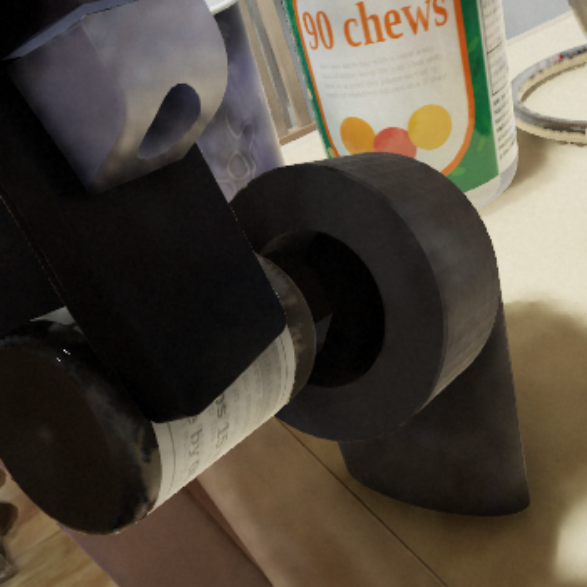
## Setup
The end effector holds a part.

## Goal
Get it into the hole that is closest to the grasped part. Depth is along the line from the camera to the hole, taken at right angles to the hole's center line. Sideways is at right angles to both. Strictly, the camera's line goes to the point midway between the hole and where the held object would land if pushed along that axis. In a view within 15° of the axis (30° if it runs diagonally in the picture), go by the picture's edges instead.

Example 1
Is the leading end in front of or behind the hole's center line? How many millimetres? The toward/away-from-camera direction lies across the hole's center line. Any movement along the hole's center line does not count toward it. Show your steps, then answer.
Leading end at (283, 306), hole at (312, 310)
Gap along the axis ≈ 3.8 mm
Pushed straight in, it lands at (296, 300)
Its miss has a component of 10.1 px away from the viewer
Scale that way ≈ 4.63 px/mm
Offset = 10.1 / 4.63 = 2.2 mm
Answer: 2.2 mm behind

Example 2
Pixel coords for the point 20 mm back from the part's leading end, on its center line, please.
(203, 352)

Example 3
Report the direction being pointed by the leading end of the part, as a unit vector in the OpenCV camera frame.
[0.49, -0.33, 0.81]

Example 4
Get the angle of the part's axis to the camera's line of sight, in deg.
41

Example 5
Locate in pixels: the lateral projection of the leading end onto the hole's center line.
(299, 316)

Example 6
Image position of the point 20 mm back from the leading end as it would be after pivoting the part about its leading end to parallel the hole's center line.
(200, 344)
